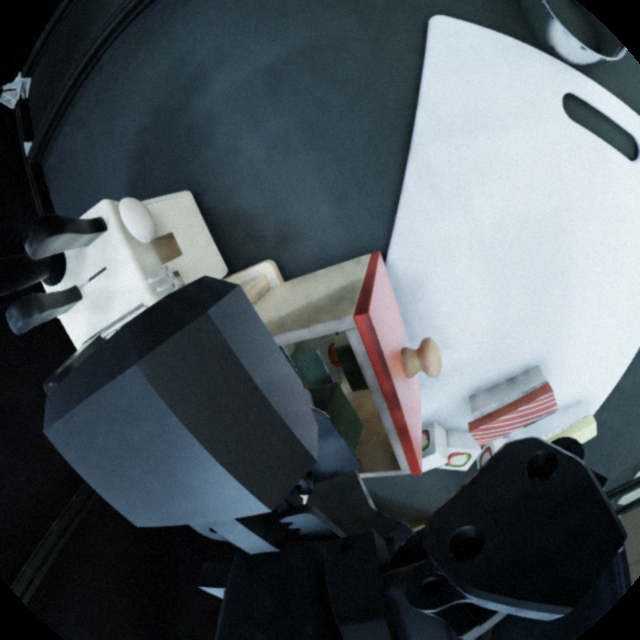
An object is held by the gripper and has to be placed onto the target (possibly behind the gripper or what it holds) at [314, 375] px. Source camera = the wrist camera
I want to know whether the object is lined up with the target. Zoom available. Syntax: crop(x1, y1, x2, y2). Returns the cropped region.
crop(290, 310, 420, 440)
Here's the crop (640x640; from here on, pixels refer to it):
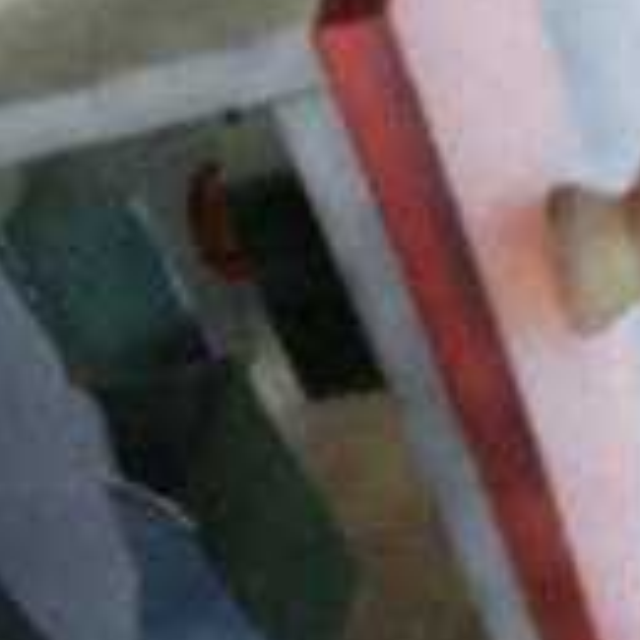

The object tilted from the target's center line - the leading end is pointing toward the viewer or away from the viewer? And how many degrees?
2.2 degrees toward

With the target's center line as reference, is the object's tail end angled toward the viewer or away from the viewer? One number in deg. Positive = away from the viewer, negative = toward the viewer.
2.2

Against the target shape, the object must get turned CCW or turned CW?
CW

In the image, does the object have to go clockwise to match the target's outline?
Yes.

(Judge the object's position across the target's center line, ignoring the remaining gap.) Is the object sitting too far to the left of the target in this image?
No

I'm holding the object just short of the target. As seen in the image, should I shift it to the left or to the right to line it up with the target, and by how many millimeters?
To the left, 13.8 mm
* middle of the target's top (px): (121, 323)
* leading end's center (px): (176, 486)
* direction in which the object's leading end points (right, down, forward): [0.33, -0.48, 0.81]
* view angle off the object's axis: 50.7 degrees
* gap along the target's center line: 25.9 mm
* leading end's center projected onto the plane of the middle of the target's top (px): (220, 349)
